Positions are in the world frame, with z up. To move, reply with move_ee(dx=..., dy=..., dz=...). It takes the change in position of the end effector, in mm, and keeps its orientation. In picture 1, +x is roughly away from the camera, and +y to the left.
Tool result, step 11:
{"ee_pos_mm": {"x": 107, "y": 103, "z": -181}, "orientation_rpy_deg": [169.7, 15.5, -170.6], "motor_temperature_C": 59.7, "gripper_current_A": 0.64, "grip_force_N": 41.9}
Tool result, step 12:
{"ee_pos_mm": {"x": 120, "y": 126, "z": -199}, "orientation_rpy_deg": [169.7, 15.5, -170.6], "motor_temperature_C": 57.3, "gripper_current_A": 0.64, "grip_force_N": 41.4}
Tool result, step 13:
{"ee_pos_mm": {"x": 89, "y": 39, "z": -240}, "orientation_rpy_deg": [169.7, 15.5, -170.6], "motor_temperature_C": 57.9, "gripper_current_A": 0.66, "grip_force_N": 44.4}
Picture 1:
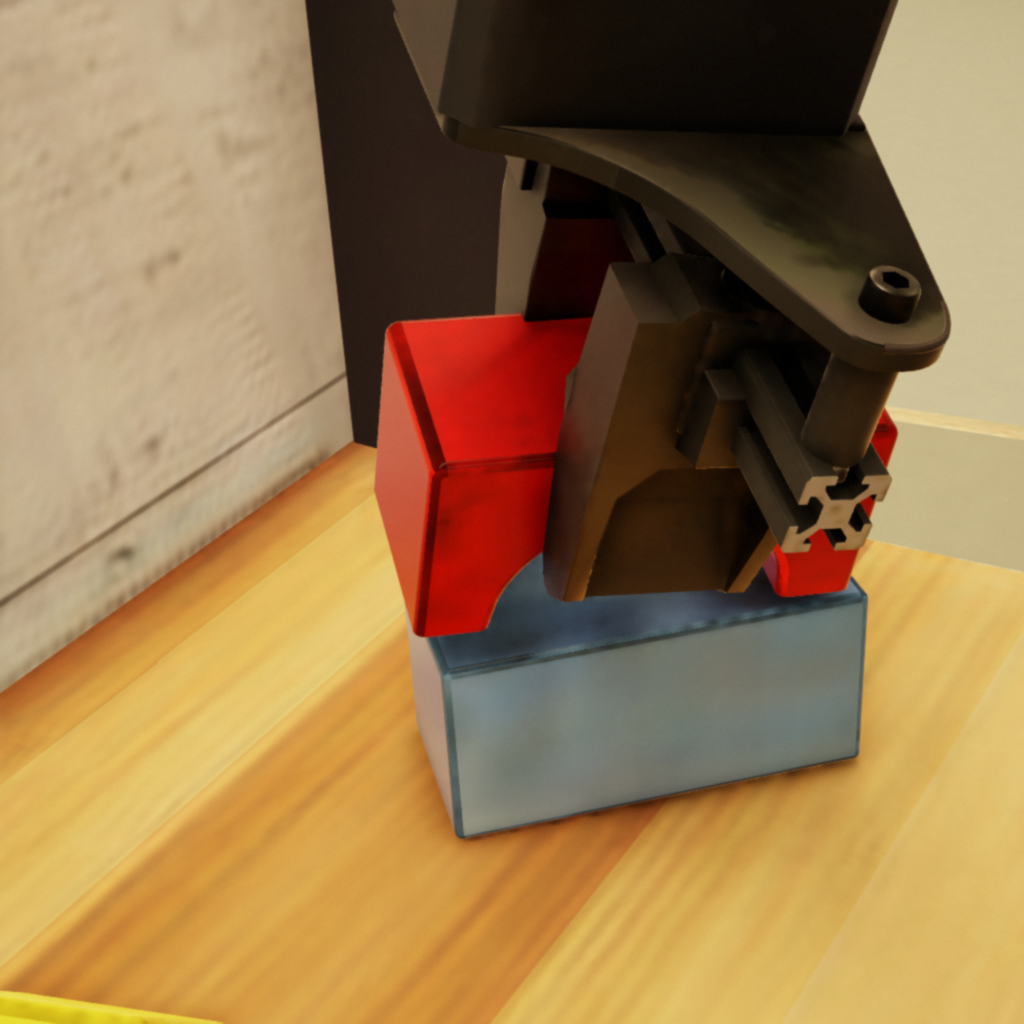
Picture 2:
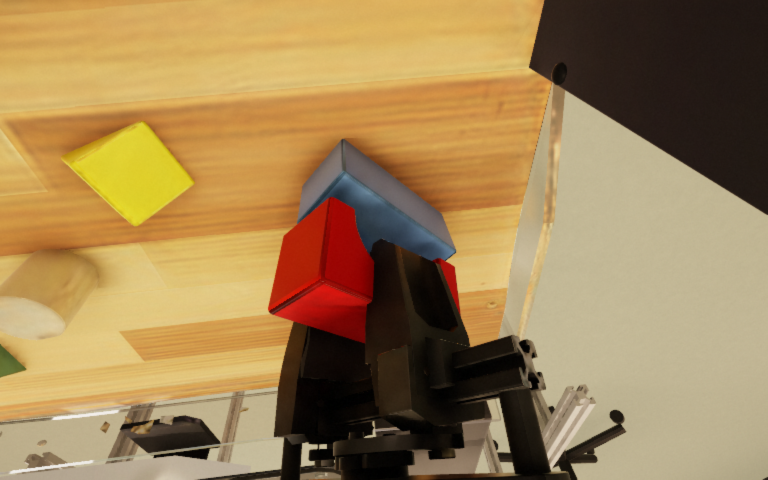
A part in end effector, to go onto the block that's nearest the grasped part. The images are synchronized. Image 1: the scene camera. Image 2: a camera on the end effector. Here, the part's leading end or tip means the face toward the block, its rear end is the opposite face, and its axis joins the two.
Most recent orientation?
[169.7, 15.5, -170.6]
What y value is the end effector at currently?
39 mm
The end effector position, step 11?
{"x": 107, "y": 103, "z": -181}
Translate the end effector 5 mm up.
move_ee(dx=0, dy=0, dz=5)
